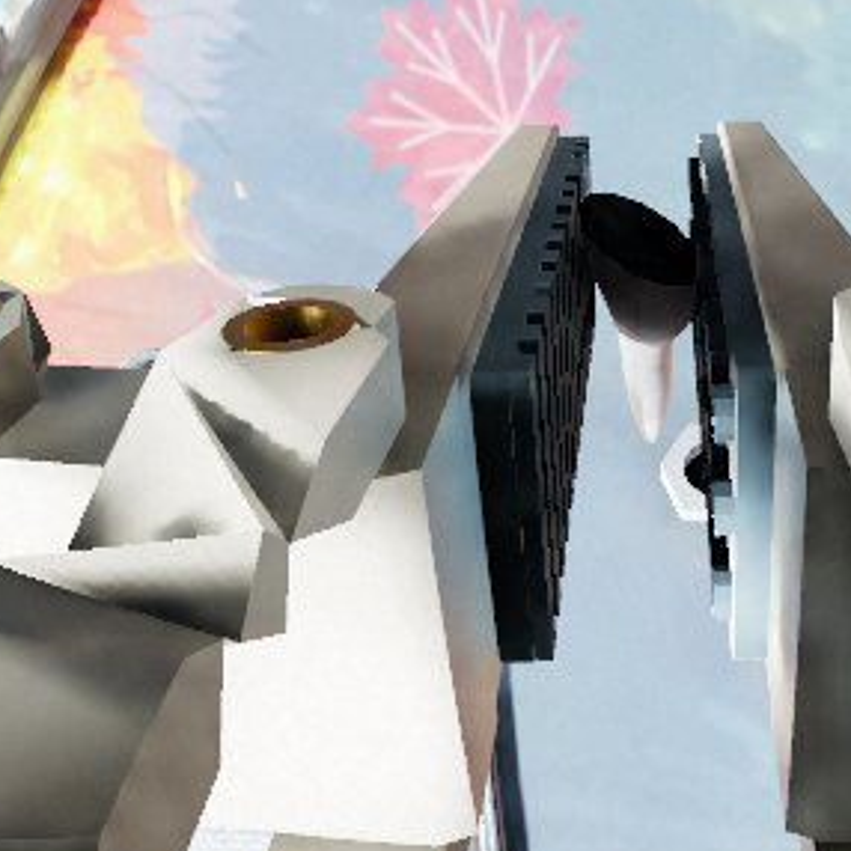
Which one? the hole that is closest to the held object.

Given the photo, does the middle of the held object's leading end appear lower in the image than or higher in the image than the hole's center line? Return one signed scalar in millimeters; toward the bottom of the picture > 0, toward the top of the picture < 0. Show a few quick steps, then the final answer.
Bottom at (651, 431), hole at (711, 467)
Gap along the axis ≈ 0.5 mm
Pushed straight in, it lands at (652, 432)
Its miss has a component of 35.5 px toward the top of the picture
Scale that way ≈ 5.85 px/mm
Offset = 35.5 / 5.85 = 6.1 mm
Final answer: -6.1
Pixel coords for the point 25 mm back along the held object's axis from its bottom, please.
(650, 405)
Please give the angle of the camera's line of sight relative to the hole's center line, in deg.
8°
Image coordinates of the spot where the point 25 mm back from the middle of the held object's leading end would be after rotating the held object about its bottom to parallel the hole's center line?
(649, 404)
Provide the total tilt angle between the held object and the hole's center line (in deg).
0°
